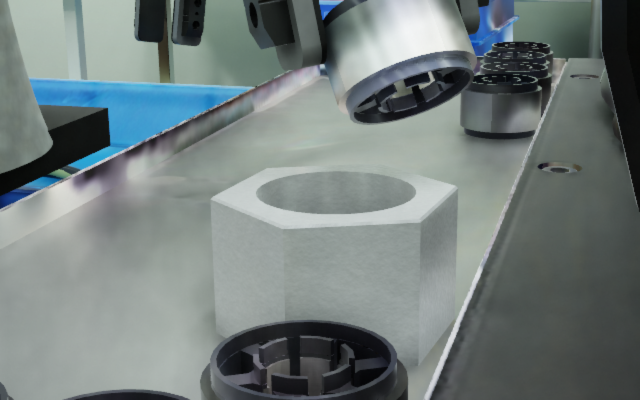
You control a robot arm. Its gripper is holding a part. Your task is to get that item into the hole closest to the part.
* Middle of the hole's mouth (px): [335, 191]
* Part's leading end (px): [411, 97]
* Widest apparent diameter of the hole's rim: 160 px
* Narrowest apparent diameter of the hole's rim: 43 px
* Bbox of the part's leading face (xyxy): [350, 66, 474, 124]
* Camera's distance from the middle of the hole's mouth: 23.8 cm
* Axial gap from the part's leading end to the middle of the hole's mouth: 1.94 cm
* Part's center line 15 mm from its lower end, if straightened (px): [412, 35]
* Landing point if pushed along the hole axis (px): [410, 173]

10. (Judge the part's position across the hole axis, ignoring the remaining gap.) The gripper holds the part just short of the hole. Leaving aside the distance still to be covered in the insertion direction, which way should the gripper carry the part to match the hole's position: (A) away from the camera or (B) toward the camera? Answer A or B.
B

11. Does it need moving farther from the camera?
No.

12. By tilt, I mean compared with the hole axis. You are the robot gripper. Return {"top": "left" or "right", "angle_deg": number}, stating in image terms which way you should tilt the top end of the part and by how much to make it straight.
{"top": "right", "angle_deg": 18}

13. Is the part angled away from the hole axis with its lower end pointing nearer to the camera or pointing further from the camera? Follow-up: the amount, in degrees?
29 degrees nearer

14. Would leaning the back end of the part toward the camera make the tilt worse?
No
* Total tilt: 34 degrees
